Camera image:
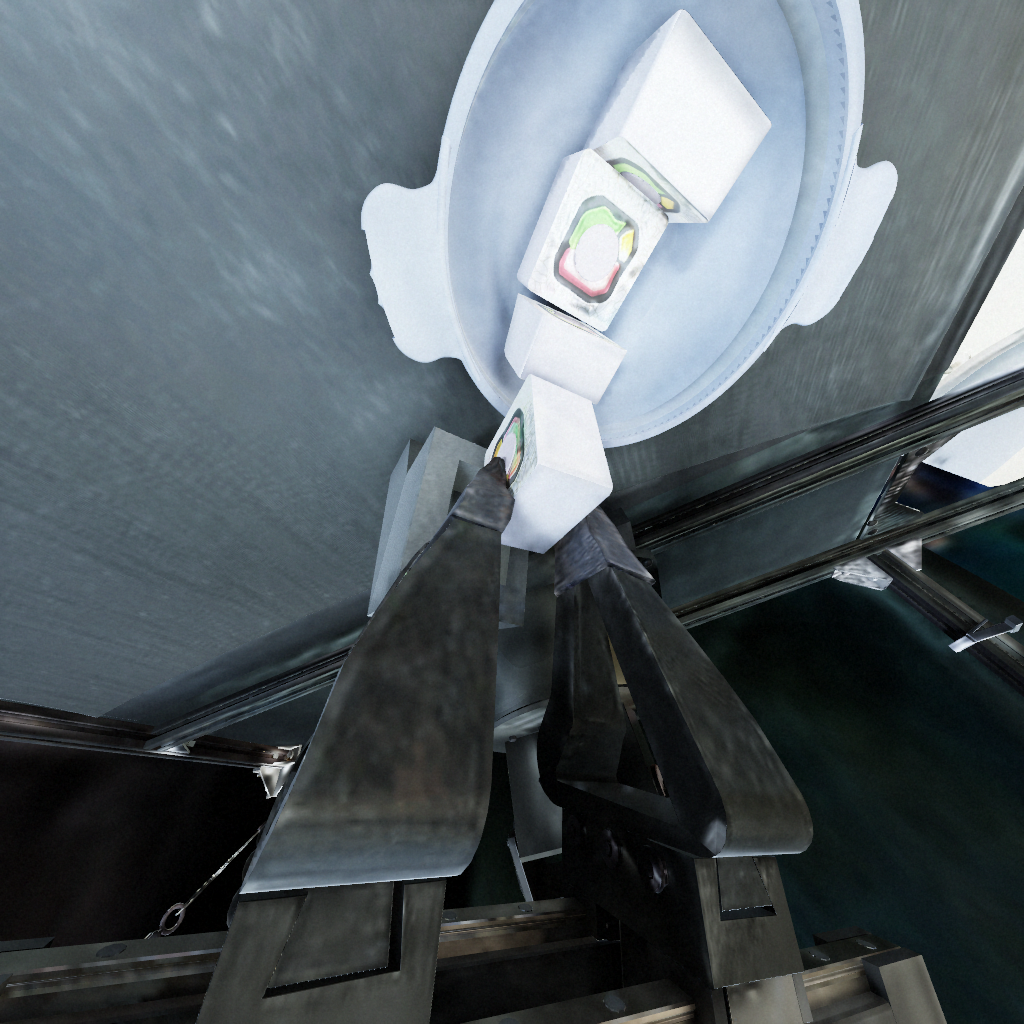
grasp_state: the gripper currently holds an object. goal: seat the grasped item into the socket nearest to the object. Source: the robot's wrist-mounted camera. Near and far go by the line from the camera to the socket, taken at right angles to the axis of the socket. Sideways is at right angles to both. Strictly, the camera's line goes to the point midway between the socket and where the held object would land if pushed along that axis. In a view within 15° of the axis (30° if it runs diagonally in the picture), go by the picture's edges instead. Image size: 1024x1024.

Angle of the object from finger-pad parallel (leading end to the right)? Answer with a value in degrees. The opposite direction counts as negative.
1

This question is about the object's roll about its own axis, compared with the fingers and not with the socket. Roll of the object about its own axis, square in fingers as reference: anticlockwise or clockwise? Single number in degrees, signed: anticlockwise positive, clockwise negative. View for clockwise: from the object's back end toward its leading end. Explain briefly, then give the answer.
Across its leading end, its midline runs from x=482, y=493 to x=538, y=509
Square in the fingers, that would run from x=482, y=491 to x=538, y=511
So it's rolled about 4° anticlockwise
So: 4

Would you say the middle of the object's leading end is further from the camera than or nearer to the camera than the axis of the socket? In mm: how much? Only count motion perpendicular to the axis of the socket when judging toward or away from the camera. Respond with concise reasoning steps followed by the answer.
Leading end at x=511, y=501, socket at x=481, y=520
Gap along the axis ≈ 6.1 mm
Pushed straight in, it lands at x=503, y=507
Its miss has a component of 24.7 px further from the camera
Scale that way ≈ 2.28 px/mm
Offset = 24.7 / 2.28 = 10.8 mm
So: further, 10.8 mm

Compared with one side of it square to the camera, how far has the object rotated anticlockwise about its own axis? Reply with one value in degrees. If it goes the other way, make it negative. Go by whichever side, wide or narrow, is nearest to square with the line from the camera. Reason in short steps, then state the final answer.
Across its leading end, its midline runs from x=482, y=493 to x=538, y=509
Square to the camera, that would run from x=486, y=483 to x=535, y=520
So it's rolled about 29° anticlockwise
So: 29

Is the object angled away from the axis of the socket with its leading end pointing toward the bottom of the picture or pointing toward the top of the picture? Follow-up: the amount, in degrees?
down, 12°

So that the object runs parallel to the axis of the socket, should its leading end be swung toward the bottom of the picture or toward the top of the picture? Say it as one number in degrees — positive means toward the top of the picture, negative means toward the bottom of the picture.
12
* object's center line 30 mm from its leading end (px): x=555, y=443
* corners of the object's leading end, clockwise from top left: x=484, y=454, x=535, y=471, x=541, y=555, x=479, y=541
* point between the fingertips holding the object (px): x=537, y=479
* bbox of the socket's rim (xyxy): [436, 459, 516, 585]
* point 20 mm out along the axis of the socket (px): x=510, y=498
